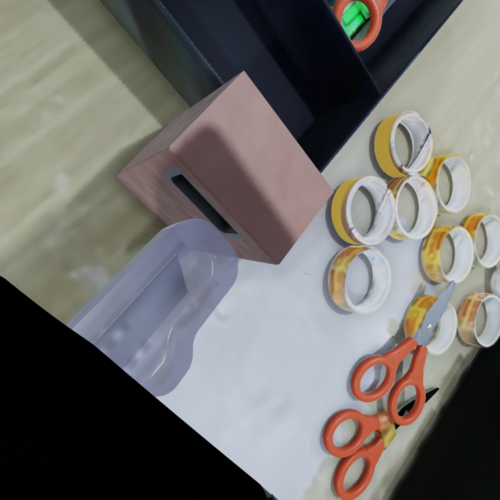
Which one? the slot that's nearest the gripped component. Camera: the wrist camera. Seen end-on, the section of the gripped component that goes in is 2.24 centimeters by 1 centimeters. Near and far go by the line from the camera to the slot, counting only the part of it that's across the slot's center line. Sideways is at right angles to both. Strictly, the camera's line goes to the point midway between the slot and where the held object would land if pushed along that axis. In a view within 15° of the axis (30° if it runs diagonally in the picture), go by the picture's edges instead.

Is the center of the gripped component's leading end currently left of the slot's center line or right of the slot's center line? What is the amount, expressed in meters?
right, 0.008 m

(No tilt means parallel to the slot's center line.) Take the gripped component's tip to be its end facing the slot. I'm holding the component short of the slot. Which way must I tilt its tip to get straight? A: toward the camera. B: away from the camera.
A

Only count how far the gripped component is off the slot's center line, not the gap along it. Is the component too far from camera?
No

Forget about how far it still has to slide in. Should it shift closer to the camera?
No
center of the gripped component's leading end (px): [214, 239]
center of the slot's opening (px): [203, 206]
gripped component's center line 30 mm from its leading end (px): [139, 325]
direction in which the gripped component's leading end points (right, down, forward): [0.53, -0.68, 0.50]
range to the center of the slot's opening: 11.1 cm
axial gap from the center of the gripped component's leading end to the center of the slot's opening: 0.007 m
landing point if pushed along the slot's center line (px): [229, 221]
